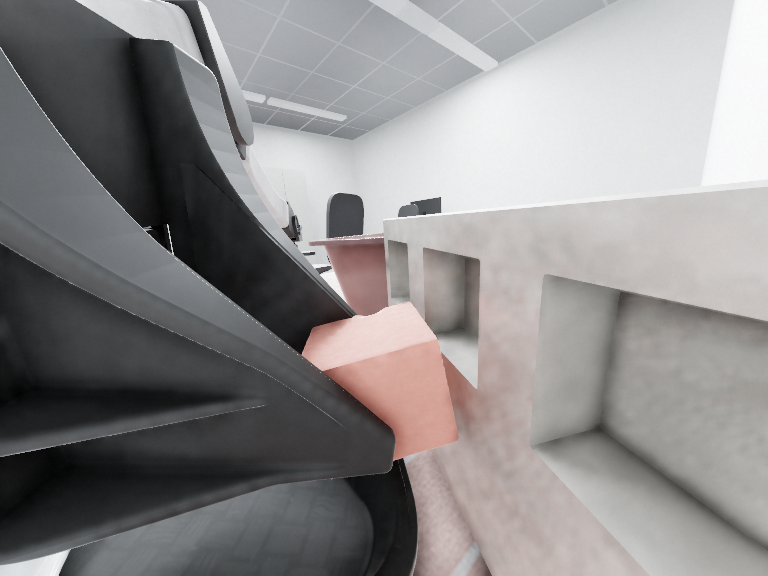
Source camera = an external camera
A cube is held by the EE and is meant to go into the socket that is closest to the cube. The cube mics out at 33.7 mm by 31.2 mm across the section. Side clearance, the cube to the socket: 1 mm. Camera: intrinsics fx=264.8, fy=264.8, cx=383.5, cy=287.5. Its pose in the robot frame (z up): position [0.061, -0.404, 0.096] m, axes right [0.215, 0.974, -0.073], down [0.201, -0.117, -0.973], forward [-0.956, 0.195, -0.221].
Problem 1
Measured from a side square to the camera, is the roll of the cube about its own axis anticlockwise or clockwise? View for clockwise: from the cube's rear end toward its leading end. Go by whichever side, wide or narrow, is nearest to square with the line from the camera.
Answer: Clockwise
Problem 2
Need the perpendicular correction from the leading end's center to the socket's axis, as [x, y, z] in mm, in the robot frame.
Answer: [0.8, 0.0, 17.2]
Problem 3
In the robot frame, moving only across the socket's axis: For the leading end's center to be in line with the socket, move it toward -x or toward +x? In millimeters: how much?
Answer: +x, 0.8 mm
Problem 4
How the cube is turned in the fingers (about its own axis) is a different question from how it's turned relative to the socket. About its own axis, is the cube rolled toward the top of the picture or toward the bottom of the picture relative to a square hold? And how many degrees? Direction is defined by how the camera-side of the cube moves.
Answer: Up, 5 degrees
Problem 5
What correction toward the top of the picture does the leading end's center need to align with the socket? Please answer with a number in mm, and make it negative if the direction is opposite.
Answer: +15.2
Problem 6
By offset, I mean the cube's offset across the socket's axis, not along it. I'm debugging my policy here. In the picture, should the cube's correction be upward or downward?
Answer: Upward
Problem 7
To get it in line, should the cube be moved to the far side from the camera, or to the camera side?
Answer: To the camera side, 7.9 mm.
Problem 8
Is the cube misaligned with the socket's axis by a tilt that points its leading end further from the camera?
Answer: No
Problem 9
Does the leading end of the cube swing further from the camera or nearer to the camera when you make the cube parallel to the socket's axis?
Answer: Further
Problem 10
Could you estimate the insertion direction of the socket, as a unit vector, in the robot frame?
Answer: [0.00, 1.00, 0.00]
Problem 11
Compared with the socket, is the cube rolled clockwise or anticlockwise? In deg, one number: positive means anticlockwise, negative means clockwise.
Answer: +1
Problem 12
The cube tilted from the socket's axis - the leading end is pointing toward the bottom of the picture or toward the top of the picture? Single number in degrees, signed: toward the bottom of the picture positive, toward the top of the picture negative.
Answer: -6
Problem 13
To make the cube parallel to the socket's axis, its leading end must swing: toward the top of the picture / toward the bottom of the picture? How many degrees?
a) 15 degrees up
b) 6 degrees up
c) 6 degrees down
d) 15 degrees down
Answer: c
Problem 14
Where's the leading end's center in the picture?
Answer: (432, 360)
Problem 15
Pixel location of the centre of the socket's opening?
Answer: (445, 306)
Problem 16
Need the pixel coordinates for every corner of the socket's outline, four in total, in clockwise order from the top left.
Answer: (422, 246), (480, 259), (477, 390), (425, 334)
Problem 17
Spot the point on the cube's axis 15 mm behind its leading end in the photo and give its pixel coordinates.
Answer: (386, 373)
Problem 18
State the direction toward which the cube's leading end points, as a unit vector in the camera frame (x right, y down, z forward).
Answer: [0.97, -0.26, 0.05]
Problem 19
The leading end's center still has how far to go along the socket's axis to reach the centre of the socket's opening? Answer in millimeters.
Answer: 4.6 mm
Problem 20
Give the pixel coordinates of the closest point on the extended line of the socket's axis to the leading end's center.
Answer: (431, 308)
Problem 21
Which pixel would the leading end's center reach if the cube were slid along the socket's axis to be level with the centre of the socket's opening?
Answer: (445, 358)
